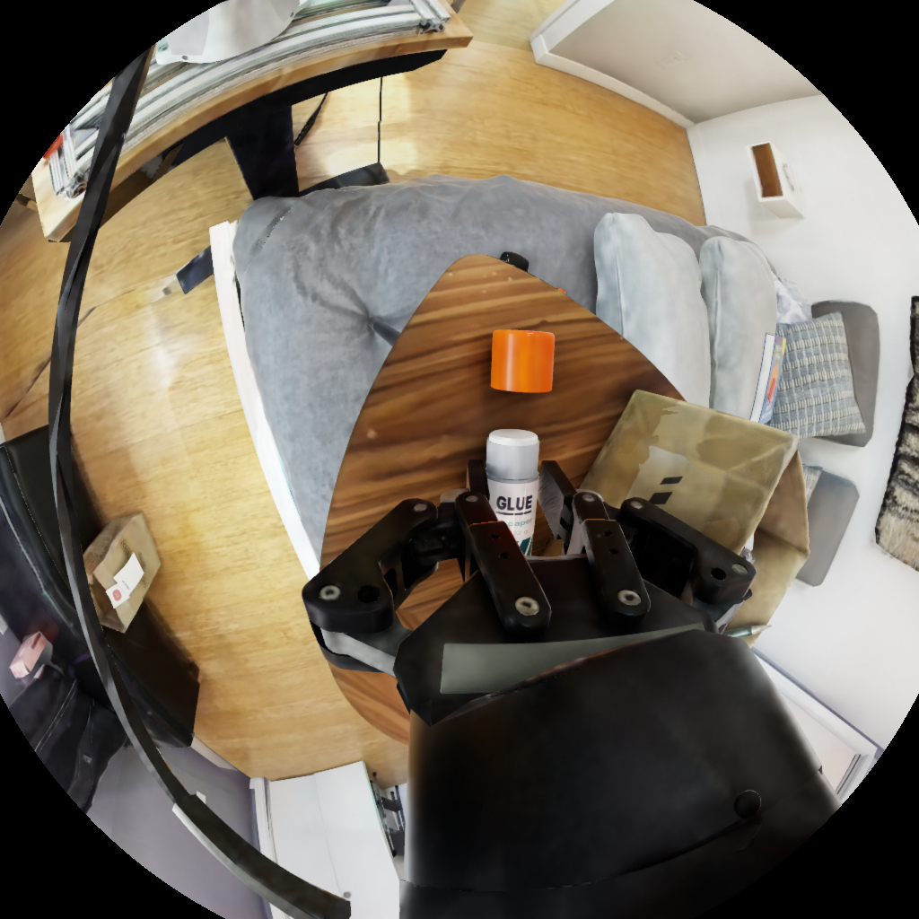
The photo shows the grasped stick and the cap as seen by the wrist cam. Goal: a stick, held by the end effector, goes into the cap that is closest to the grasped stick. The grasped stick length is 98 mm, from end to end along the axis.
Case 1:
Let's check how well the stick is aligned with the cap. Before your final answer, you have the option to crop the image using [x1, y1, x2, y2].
[420, 340, 650, 570]
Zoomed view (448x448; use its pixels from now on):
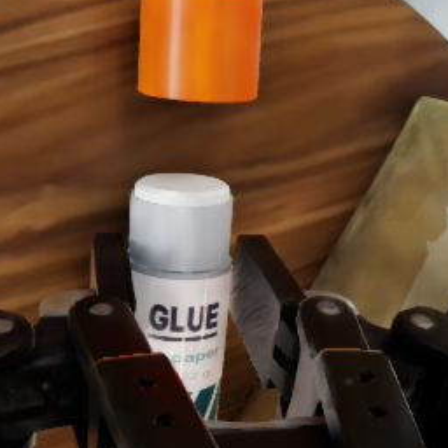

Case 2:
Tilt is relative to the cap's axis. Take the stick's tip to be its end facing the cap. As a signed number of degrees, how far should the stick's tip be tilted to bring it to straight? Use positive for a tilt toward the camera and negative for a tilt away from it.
+2°

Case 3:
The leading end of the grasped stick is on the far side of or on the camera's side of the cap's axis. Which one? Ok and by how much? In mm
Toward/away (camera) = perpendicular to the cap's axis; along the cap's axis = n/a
Can't tell exactly from this view: somewhere between 2.0 mm to the camera's side and 12.0 mm to the far side. A closer look or another angle would help.
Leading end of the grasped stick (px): [182, 181]
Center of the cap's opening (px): [197, 93]
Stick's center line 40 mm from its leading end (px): [173, 336]
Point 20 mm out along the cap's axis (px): [192, 178]
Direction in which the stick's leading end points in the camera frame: [0.01, -0.96, -0.29]
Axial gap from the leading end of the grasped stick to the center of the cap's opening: 21.2 mm
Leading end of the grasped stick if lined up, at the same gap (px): [192, 182]
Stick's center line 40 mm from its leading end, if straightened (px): [172, 333]
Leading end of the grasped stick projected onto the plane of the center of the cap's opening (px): [187, 92]
